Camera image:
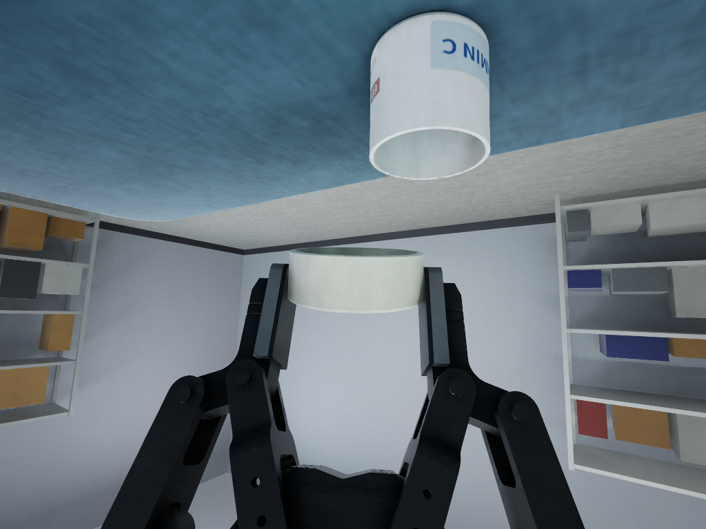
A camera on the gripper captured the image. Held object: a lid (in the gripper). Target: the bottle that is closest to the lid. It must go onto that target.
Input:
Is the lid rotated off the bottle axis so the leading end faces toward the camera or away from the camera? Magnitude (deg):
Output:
toward, 14°

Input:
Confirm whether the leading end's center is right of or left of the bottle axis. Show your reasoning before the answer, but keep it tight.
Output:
Leading end at [356, 250], bottle at [427, 157]
Gap along the axis ≈ 40.2 mm
Pushed straight on, it lands at [359, 156]
Its miss has a component of 68.3 px left
Scale that way ≈ 2.42 px/mm
Offset = 68.3 / 2.42 = 28.2 mm
Answer: left
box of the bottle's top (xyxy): [369, 126, 490, 179]
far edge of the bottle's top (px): [422, 180]
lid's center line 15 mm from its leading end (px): [355, 287]
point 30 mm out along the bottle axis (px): [427, 227]
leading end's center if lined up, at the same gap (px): [427, 252]
